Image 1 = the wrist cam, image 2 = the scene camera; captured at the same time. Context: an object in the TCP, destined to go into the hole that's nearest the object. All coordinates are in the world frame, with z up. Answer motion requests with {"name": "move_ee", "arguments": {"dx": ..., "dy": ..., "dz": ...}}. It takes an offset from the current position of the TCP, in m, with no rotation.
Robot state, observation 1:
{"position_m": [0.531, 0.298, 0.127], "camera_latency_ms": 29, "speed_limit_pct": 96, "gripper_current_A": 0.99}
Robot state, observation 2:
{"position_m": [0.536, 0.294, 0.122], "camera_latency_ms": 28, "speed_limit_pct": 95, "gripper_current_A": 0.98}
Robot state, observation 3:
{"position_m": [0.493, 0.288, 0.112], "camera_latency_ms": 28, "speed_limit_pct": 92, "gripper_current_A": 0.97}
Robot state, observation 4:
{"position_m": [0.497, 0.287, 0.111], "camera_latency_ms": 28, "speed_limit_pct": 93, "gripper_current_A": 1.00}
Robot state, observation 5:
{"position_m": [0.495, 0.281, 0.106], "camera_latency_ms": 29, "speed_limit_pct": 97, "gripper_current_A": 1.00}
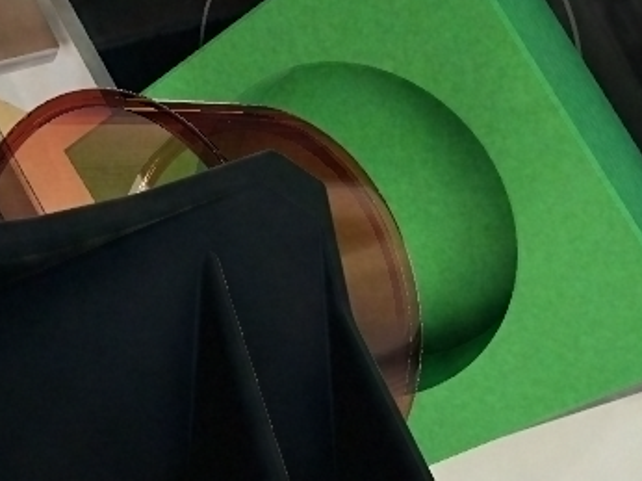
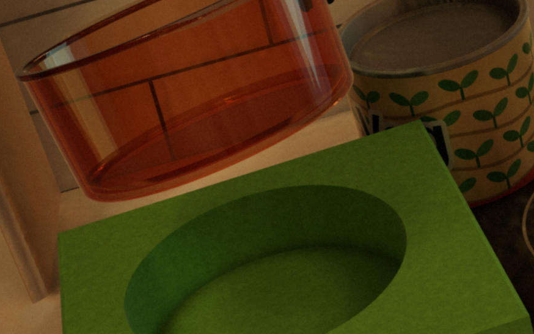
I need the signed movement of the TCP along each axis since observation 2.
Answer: [-0.041, -0.013, -0.016]
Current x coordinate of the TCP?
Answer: 0.495
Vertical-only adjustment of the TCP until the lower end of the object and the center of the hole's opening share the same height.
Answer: {"name": "move_ee", "arguments": {"dx": 0.000, "dy": 0.000, "dz": -0.043}}
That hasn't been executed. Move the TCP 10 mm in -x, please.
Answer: {"name": "move_ee", "arguments": {"dx": -0.010, "dy": 0.000, "dz": 0.000}}
